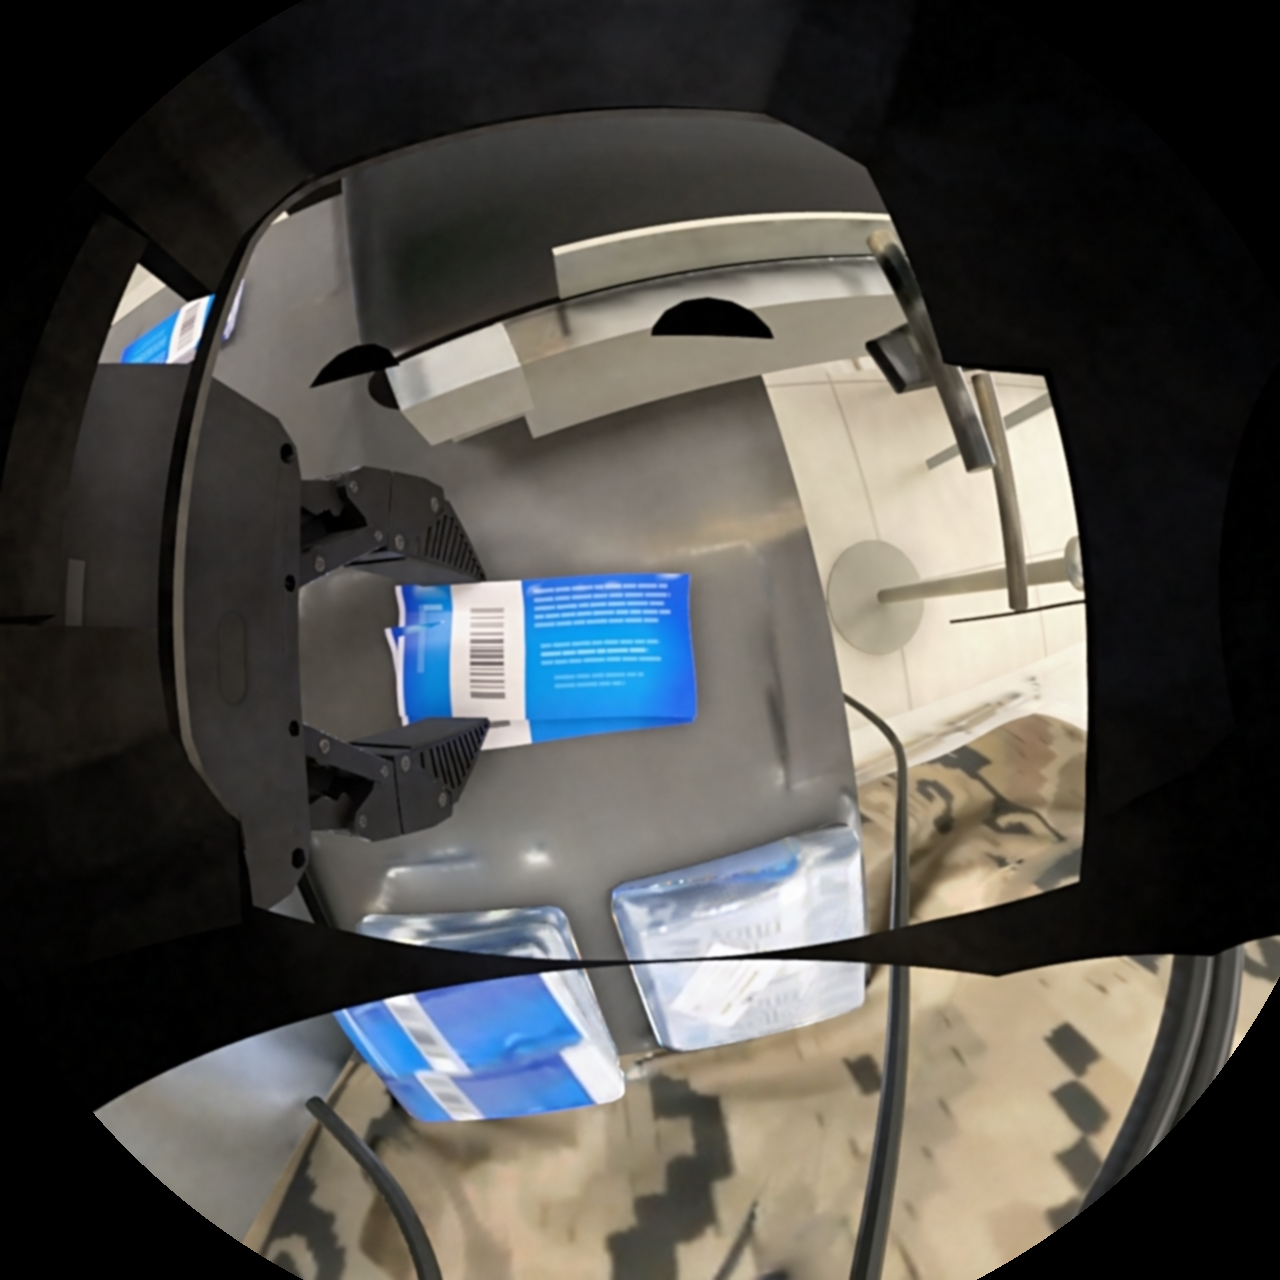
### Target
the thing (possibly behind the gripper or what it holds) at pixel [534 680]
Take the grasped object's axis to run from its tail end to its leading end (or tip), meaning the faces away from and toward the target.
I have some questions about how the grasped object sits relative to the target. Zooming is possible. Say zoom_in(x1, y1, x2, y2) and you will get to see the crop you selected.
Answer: zoom_in(270, 410, 880, 1020)
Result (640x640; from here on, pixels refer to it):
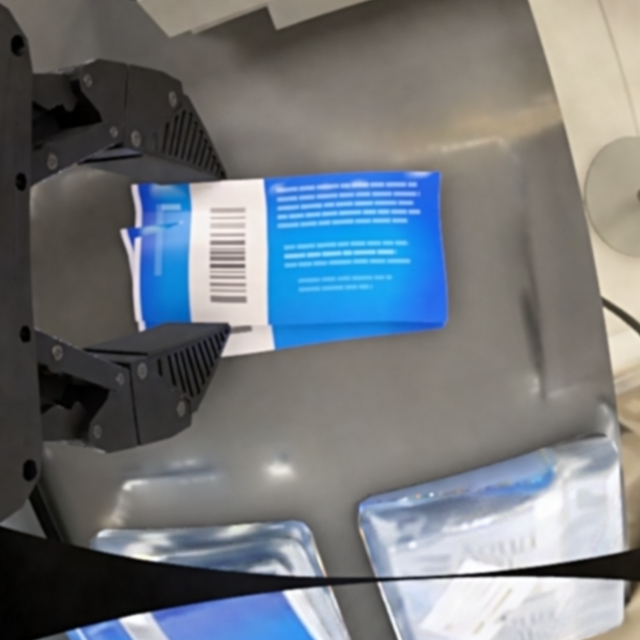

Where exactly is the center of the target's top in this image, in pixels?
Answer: (278, 283)

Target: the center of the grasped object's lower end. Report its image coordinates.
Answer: (278, 260)

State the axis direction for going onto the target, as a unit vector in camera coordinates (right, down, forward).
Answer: [-0.05, 0.00, 1.00]

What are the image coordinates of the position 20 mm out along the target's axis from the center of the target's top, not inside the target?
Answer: (269, 287)

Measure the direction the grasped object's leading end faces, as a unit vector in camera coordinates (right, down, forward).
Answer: [0.03, 0.00, 1.00]

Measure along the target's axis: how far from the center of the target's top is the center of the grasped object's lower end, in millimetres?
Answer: Can't tell exactly when looking along the axis: about 0 to 11 mm. A side view would help.

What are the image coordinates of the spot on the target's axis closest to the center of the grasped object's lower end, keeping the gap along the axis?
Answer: (276, 284)

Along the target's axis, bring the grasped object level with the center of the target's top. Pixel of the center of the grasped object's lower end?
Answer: (280, 259)

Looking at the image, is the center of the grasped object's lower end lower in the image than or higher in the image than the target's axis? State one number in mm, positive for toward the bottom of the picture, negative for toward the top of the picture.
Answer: -9

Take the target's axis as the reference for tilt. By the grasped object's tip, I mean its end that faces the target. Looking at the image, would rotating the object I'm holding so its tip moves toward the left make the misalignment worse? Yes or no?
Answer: No

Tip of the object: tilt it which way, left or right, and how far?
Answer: 4.5° to the left
